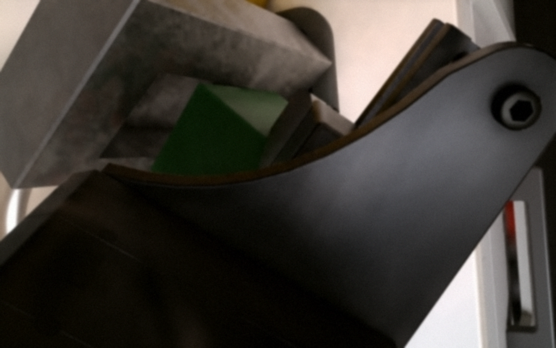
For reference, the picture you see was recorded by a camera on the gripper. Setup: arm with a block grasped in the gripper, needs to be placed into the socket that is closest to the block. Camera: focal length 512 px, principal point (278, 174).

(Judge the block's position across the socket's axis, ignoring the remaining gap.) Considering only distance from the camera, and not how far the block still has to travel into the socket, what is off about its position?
It is too close to the camera
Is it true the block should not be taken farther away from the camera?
No
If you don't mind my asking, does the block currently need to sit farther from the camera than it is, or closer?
farther
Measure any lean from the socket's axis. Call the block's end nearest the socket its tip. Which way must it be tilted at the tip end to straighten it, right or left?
right
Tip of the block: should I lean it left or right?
Right.
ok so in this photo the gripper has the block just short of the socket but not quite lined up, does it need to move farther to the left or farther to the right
farther to the left
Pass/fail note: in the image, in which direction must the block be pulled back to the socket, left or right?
Left
